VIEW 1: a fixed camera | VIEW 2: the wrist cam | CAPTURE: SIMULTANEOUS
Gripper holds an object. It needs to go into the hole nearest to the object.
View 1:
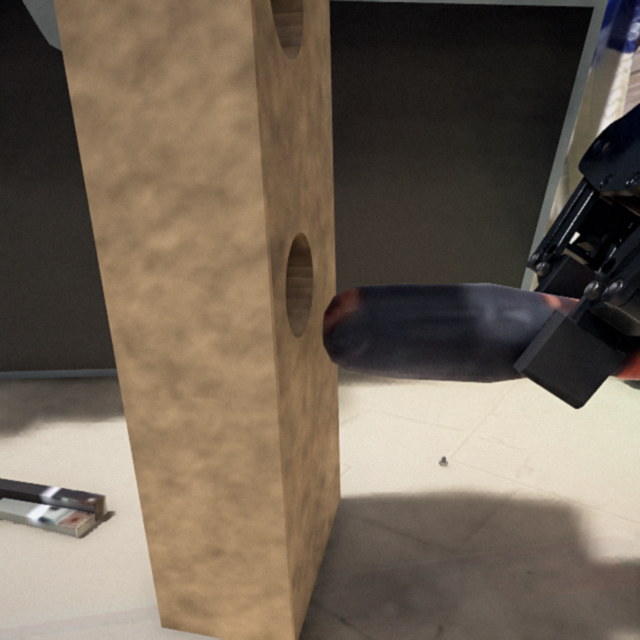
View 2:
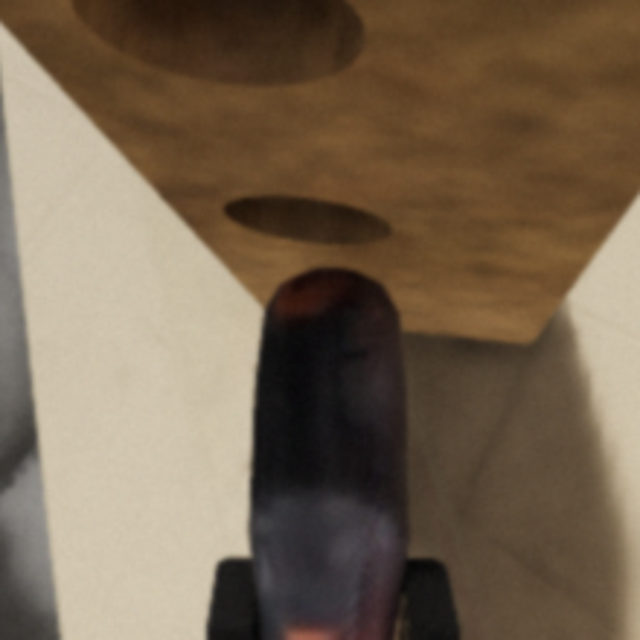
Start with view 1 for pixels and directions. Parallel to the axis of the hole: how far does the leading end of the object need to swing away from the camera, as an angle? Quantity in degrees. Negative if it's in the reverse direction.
+7
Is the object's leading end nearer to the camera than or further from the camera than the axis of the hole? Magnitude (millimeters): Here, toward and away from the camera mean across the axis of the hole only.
Further, 7.6 mm
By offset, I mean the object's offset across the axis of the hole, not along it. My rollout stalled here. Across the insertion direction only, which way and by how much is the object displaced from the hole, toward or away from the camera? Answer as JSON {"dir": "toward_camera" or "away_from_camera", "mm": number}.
{"dir": "away_from_camera", "mm": 7.6}
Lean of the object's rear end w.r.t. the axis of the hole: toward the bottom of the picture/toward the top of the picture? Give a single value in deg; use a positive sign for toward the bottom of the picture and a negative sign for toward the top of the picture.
-1
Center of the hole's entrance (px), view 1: (300, 285)
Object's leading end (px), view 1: (322, 329)
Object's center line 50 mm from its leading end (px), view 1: (497, 333)
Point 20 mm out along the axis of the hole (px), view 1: (371, 287)
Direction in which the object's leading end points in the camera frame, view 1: [-0.99, -0.02, 0.10]
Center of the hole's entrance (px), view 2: (307, 222)
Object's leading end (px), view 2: (330, 270)
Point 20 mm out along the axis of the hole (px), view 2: (293, 334)
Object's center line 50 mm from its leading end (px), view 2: (332, 550)
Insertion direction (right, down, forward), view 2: [0.13, -0.96, 0.26]
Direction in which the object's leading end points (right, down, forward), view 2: [0.01, -0.97, 0.26]
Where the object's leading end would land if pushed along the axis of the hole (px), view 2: (333, 243)
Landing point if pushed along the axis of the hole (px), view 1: (305, 328)
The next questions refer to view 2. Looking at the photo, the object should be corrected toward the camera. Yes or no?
Yes
